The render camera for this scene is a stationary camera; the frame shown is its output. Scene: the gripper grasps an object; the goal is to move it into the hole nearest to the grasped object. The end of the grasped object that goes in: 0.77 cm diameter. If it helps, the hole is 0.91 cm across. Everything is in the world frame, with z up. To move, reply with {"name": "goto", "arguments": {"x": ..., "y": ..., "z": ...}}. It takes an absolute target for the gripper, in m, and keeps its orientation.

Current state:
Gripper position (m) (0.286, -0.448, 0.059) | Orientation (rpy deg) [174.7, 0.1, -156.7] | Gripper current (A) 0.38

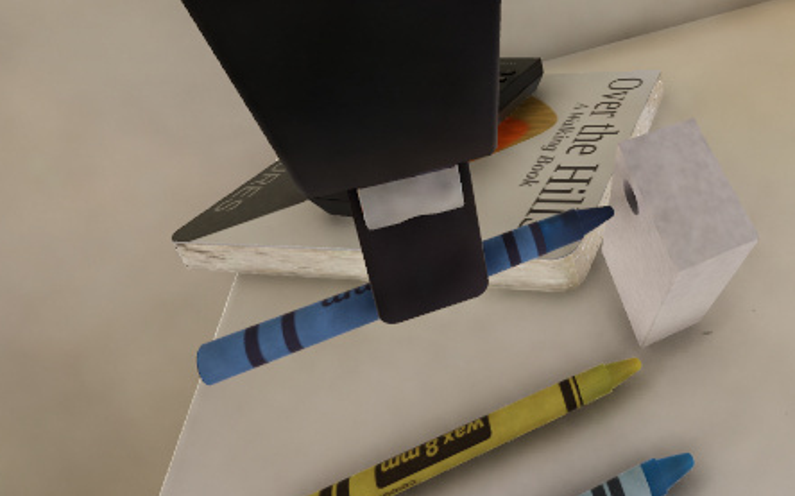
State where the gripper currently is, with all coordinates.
(0.286, -0.448, 0.059)
